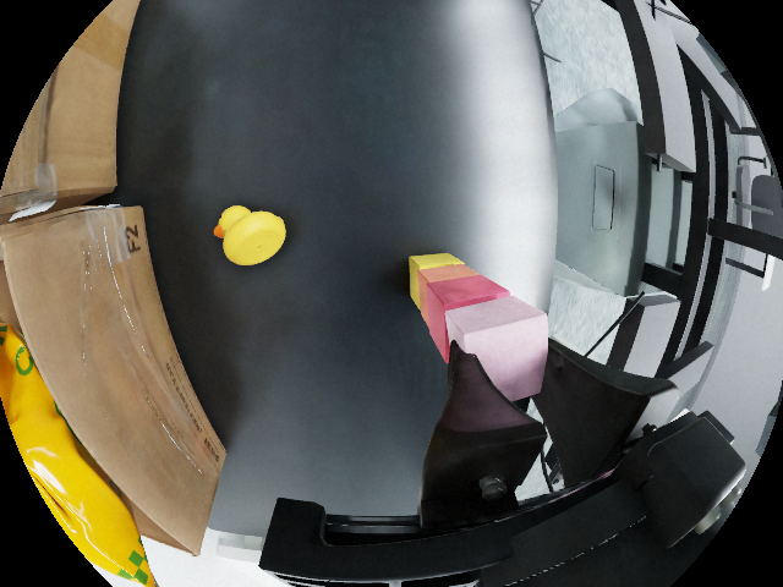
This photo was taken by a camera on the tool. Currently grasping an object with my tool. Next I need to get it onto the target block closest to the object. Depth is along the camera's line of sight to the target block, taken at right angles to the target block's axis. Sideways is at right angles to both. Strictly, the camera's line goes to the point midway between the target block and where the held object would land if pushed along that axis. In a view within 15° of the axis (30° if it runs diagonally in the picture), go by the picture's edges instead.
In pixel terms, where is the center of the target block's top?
[478, 328]
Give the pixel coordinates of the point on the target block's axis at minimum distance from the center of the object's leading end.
[485, 335]
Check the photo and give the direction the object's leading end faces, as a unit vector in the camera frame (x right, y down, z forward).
[-0.01, -0.19, 0.98]
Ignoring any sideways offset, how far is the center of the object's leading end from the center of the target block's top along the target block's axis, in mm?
8 mm
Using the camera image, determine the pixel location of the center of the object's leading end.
[483, 336]
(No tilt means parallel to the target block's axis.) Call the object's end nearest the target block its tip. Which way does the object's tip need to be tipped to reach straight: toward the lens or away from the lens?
Toward the lens, by 11°.
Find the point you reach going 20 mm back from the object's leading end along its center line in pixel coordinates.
[498, 352]
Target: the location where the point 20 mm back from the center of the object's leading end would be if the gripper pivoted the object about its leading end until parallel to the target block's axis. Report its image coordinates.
[503, 357]
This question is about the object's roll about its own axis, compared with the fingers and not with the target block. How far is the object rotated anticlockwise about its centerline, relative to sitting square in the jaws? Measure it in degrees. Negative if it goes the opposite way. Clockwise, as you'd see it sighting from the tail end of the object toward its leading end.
11
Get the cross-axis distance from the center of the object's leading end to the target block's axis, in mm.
1 mm
